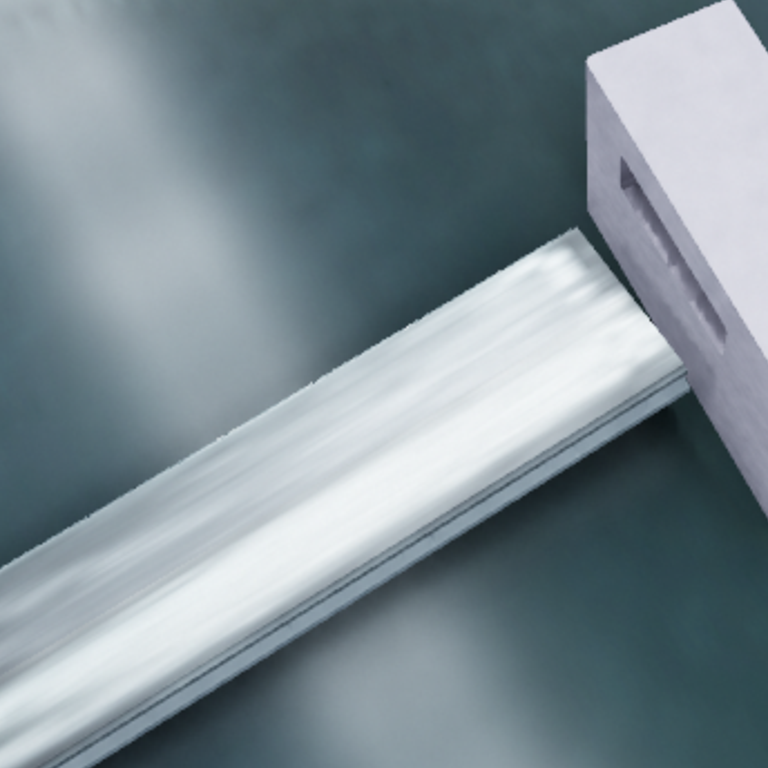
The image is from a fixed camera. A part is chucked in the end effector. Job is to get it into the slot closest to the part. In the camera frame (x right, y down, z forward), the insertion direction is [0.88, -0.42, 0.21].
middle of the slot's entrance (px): (671, 255)
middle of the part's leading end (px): (631, 307)
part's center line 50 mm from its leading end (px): (294, 512)
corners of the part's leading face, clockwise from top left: (574, 223), (686, 367), (690, 393), (581, 252)
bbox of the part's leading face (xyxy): [574, 223, 690, 393]
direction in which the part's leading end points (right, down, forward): [0.83, -0.52, 0.18]
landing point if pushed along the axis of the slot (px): (671, 289)

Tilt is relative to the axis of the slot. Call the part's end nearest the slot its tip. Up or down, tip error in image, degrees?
Up 7°

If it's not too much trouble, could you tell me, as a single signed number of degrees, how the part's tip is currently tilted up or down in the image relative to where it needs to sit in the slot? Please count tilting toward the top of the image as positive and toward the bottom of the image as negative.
+7°

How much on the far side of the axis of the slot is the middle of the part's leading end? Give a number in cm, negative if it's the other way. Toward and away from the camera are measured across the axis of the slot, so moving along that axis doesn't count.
0.70

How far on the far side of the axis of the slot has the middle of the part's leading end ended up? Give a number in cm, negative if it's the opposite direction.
0.70

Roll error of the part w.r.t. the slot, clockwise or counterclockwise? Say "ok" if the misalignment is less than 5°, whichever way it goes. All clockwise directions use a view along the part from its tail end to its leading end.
counterclockwise
